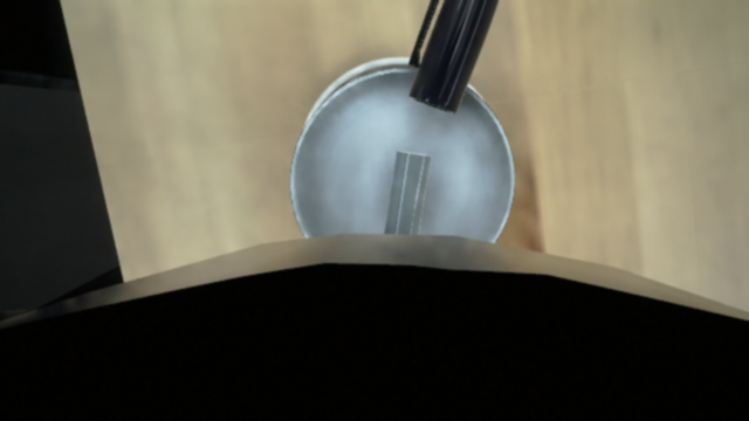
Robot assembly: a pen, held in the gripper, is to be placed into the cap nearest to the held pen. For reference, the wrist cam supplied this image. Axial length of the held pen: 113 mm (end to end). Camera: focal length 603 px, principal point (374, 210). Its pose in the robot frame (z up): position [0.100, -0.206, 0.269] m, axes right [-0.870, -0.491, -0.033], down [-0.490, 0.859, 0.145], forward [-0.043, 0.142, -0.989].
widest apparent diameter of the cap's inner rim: 41 px
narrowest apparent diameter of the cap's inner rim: 2 px
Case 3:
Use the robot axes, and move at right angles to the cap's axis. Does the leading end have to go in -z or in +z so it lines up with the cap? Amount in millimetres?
Unclear from this view: somewhere between 5.0 mm -z and 15.0 mm +z. A closer look or another angle would help.
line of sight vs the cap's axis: 87.9 deg
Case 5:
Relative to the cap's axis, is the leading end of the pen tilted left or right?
left
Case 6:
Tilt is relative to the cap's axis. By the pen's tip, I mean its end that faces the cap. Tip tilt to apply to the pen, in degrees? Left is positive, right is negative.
-11.8°
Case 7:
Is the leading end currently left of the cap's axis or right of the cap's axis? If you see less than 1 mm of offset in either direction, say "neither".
neither
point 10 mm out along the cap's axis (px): (418, 142)
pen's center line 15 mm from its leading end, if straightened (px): (393, 207)
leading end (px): (413, 153)
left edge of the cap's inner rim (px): (412, 98)
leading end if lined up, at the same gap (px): (414, 153)
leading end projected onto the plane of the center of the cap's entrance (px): (432, 105)
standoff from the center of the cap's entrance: 12.9 mm
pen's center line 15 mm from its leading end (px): (404, 210)
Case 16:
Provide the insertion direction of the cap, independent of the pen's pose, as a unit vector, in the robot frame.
[0.16, -0.99, 0.01]
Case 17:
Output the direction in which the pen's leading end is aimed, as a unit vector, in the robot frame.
[0.36, -0.93, 0.01]
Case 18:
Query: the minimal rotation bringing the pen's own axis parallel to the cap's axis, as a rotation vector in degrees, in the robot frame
[0, 0, -12]
